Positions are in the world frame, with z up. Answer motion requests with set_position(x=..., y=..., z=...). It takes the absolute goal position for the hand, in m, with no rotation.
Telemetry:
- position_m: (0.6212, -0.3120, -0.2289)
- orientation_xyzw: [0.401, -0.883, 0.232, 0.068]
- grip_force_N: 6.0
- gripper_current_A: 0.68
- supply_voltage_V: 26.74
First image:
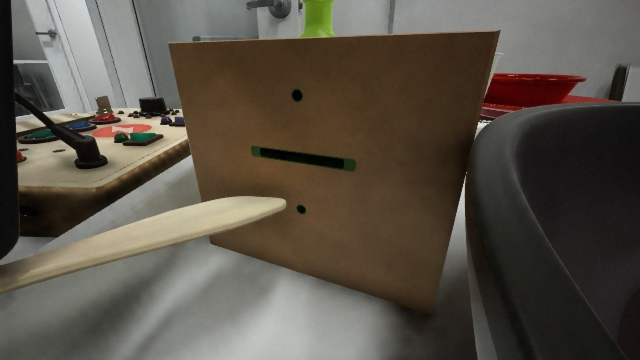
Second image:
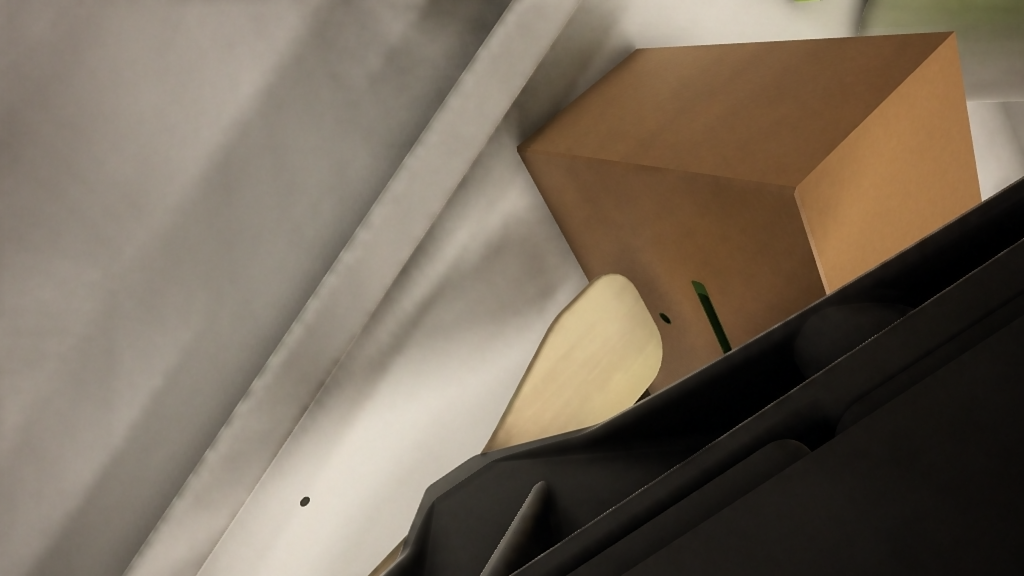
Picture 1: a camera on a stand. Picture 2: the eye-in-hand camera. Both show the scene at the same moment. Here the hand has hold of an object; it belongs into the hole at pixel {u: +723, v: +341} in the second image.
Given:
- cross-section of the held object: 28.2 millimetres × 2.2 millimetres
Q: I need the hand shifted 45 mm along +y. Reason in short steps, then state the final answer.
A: Now at (0.6212, -0.3120, -0.2289)
Move by (0.0000, 0.0450, 0.0000)
x: 0.6212 + 0.0000 = 0.6212
y: -0.3120 + 0.0450 = -0.2670
z: -0.2289 + 0.0000 = -0.2289
Answer: set_position(x=0.6212, y=-0.2670, z=-0.2289)
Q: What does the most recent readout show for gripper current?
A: 0.68 A
